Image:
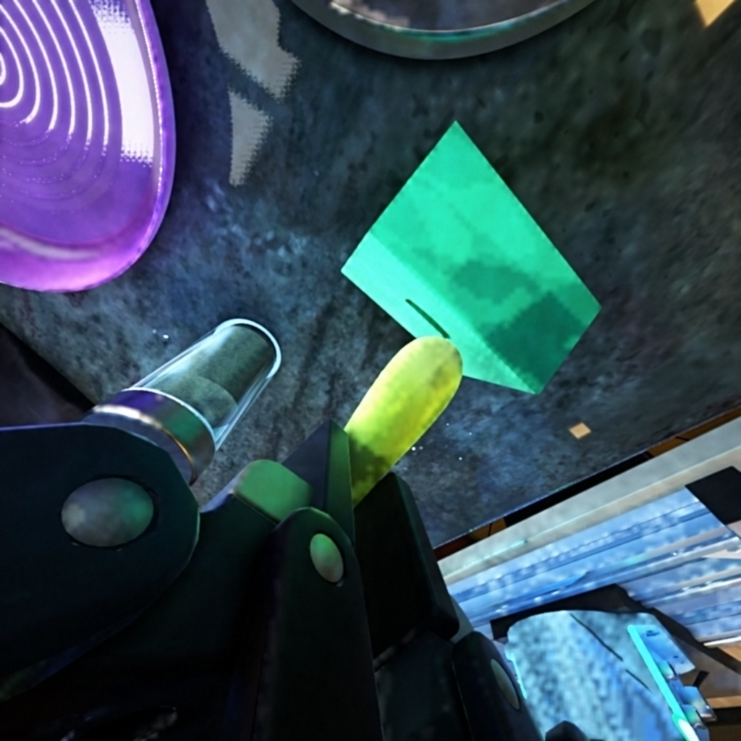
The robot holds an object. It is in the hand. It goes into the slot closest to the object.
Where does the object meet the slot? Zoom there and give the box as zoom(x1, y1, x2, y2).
zoom(230, 220, 590, 580)
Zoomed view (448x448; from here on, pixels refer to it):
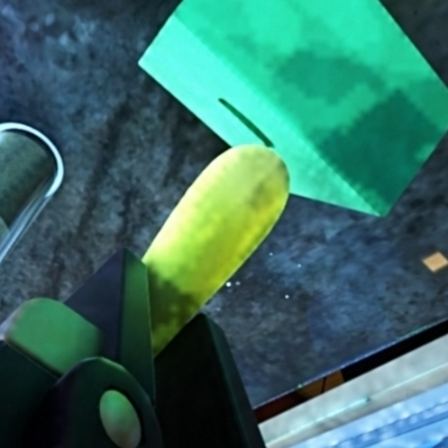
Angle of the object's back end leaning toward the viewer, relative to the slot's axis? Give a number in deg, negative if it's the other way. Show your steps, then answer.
If it were straight, the object would be seen about 73° from end-on
It's seen about 67° from end-on
Its back end leans 73 - 67 = 6° toward the viewer, so its leading end points away from the viewer
So: 6
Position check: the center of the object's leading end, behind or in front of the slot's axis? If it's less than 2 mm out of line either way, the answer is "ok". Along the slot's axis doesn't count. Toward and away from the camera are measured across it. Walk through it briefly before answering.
Leading end at (274, 154), slot at (248, 123)
Gap along the axis ≈ 8.1 mm
Pushed straight in, it lands at (294, 128)
Its miss has a component of 22.8 px toward the viewer
Scale that way ≈ 1.33 px/mm
Offset = 22.8 / 1.33 = 17.1 mm
So: In front
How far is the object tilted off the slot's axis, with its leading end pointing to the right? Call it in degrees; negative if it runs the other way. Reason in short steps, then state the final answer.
Leading end at (274, 154)
30 mm back along its center line: (200, 256)
If it were straight, that would be at (199, 255)
The difference has a component of 0.2 px to the right
At about 4.4 px/mm, that's 0.2 / 4.4 = 0.0 mm
Its back end leans asin(0.0 / 30) = 0° that way
So: 0
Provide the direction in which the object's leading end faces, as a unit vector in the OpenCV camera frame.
[0.61, -0.78, 0.15]
